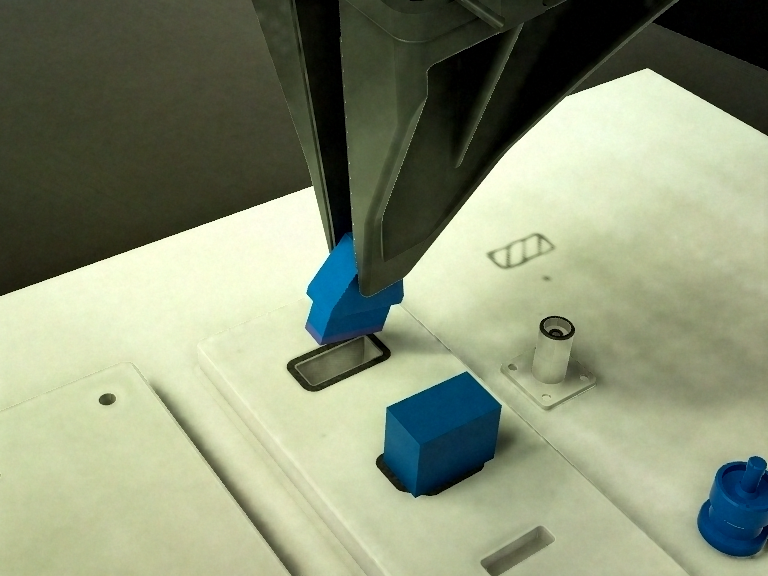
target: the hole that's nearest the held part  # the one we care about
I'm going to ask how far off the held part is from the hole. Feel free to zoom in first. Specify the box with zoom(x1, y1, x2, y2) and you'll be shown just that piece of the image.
zoom(240, 240, 430, 430)
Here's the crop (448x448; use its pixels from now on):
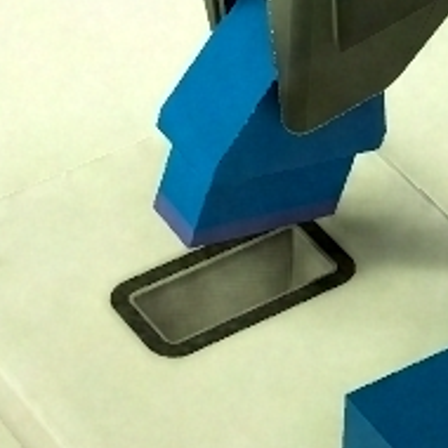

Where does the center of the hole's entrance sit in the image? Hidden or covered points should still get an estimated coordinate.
(234, 282)

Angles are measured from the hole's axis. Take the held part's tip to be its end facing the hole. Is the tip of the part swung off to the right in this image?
No.

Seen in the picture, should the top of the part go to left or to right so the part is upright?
left

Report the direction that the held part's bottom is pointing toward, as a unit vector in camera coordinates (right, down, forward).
[-0.28, 0.78, 0.56]

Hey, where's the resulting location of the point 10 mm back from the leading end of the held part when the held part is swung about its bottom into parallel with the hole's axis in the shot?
(246, 134)

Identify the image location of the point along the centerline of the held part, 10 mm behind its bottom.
(270, 133)

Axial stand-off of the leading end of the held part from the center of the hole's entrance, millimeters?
6.4 mm

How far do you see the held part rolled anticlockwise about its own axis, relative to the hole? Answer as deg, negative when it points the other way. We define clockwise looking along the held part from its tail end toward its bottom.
0

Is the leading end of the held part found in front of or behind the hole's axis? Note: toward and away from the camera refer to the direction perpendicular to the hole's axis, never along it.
behind

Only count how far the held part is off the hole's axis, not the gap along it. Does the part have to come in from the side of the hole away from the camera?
Yes

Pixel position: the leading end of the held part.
(244, 211)

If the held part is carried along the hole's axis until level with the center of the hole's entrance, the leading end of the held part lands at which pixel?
(243, 257)

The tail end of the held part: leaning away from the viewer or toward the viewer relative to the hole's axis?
away

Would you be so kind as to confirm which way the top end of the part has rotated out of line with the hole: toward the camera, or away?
Away

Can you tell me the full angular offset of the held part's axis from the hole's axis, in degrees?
14
